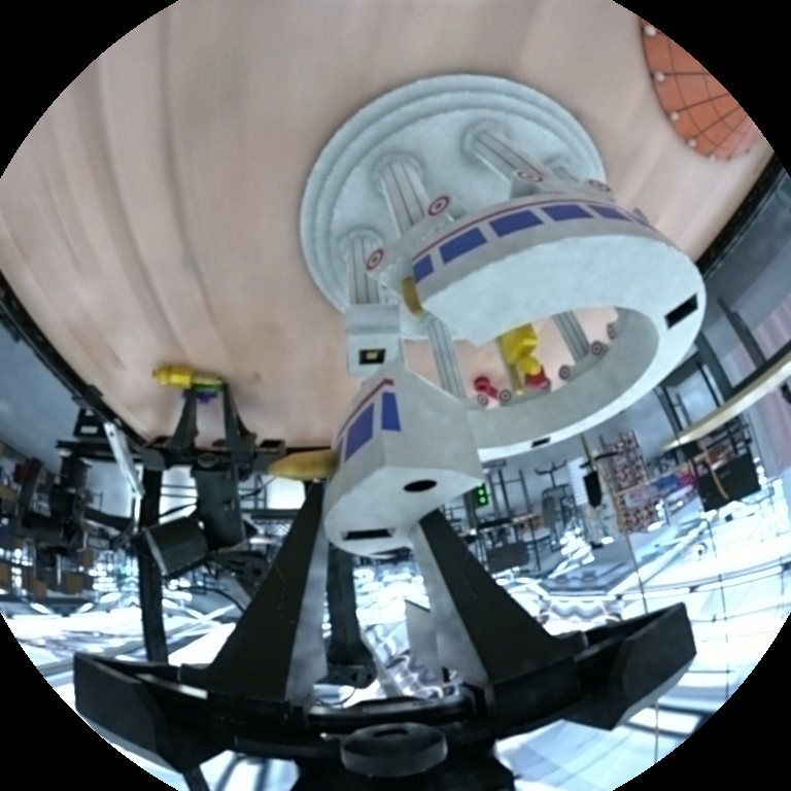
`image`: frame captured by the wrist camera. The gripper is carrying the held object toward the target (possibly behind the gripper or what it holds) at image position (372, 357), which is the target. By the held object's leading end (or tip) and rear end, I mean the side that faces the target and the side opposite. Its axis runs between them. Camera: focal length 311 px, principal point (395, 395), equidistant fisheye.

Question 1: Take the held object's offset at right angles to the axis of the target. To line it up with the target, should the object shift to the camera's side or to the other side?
the camera's side
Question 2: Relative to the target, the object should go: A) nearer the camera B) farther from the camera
A
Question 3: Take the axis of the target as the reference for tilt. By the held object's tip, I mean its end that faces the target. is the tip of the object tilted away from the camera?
yes
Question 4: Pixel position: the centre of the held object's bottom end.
(383, 463)
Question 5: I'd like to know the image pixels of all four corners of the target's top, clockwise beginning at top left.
(345, 334), (400, 332), (394, 375), (348, 378)
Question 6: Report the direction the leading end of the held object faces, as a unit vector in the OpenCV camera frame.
[-0.12, -0.78, 0.62]
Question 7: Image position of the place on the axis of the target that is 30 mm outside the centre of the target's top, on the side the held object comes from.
(378, 417)
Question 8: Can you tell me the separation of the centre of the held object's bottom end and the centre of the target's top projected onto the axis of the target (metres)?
0.049 m
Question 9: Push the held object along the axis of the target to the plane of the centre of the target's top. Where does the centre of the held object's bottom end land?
(372, 359)
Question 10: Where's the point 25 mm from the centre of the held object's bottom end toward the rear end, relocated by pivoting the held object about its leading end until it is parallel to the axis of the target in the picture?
(391, 527)
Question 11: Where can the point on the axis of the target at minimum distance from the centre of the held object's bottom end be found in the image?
(383, 461)
